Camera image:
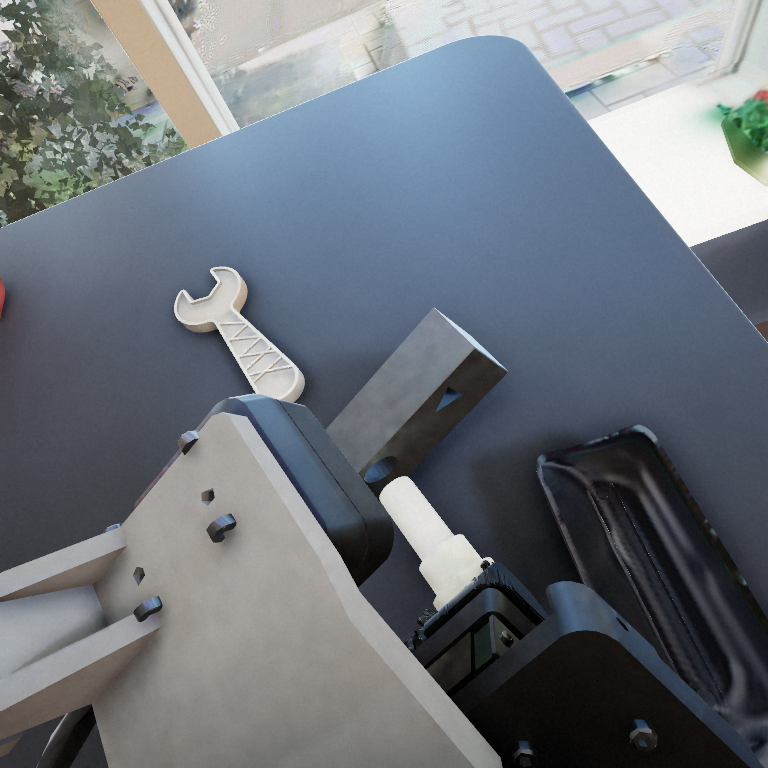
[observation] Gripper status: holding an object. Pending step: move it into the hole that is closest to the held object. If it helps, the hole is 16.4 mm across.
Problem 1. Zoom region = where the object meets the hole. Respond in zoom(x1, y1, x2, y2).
zoom(320, 410, 510, 600)
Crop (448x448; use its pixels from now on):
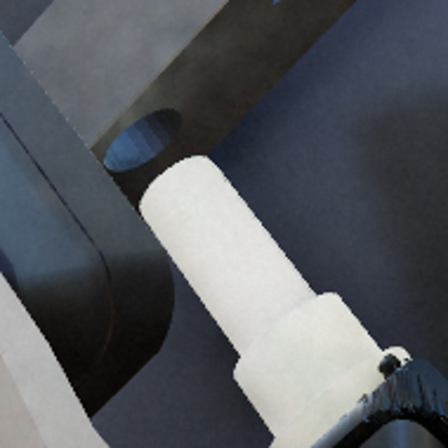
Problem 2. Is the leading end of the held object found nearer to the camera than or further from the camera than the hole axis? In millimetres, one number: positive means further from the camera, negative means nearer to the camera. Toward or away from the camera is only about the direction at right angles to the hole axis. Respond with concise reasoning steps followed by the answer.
Leading end at (174, 183), hole at (143, 140)
Gap along the axis ≈ 10.9 mm
Pushed straight in, it lands at (141, 136)
Its miss has a component of 4.7 px nearer to the camera
Scale that way ≈ 2.4 px/mm
Offset = 4.7 / 2.4 = 2.0 mm
Answer: -2.0
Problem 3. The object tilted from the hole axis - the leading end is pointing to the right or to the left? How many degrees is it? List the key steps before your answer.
Leading end at (174, 183)
30 mm back along its center line: (278, 325)
If it were straight, that would be at (274, 326)
The difference has a component of 4.1 px to the right
At about 6.26 px/mm, that's 4.1 / 6.26 = 0.7 mm
Its rear end leans asin(0.7 / 30) = 1° that way, so its leading end points to the left
Answer: 1° left
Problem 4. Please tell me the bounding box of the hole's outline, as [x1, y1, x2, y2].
[104, 108, 182, 171]
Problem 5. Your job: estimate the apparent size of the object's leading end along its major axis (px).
88
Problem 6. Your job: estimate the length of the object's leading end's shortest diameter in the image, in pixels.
33
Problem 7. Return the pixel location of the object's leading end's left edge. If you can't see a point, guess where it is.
(138, 210)
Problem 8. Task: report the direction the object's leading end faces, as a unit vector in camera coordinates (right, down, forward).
[-0.55, -0.65, 0.53]
